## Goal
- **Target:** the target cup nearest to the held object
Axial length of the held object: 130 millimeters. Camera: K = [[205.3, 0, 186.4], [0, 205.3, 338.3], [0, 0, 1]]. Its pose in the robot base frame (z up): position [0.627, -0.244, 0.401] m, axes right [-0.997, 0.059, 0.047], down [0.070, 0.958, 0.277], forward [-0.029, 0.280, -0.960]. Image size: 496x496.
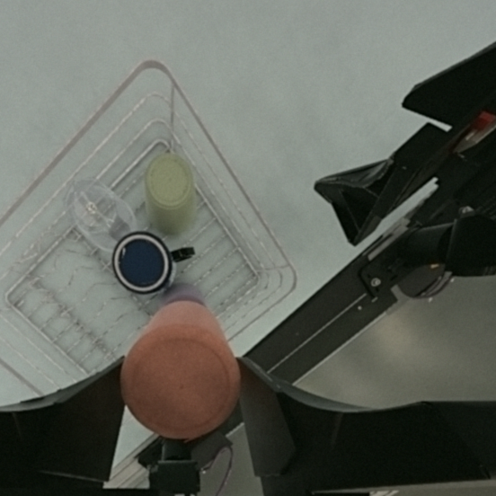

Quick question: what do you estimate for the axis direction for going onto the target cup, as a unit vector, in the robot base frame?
[0.00, 0.00, -1.00]
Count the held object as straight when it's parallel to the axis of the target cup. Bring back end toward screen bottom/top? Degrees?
Toward screen bottom, 5°
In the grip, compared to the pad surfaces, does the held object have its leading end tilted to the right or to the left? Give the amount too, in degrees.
0°
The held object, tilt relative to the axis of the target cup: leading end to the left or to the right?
Right
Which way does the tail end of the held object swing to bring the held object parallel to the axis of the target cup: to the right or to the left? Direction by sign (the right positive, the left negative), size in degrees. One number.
3
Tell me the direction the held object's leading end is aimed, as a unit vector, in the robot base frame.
[-0.05, 0.09, -0.99]
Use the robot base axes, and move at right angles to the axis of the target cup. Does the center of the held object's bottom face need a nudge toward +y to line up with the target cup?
No
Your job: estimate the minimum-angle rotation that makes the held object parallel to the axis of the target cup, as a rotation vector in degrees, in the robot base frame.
[-5, -3, 0]
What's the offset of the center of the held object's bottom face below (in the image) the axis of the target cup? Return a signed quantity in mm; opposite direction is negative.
18
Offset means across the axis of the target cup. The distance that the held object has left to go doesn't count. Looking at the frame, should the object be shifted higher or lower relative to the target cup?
Higher
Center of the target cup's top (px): (185, 320)
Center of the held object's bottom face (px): (184, 339)
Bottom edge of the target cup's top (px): (185, 343)
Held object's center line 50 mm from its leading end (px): (183, 349)
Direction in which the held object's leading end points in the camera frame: [0.01, -0.19, 0.98]
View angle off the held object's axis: 11°
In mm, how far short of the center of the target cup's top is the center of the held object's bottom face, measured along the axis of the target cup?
Can't tell exactly from nearly end-on: probably 18 to 45 mm. A side view would settle it.
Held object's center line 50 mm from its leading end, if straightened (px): (186, 354)
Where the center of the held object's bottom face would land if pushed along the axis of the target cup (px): (183, 334)
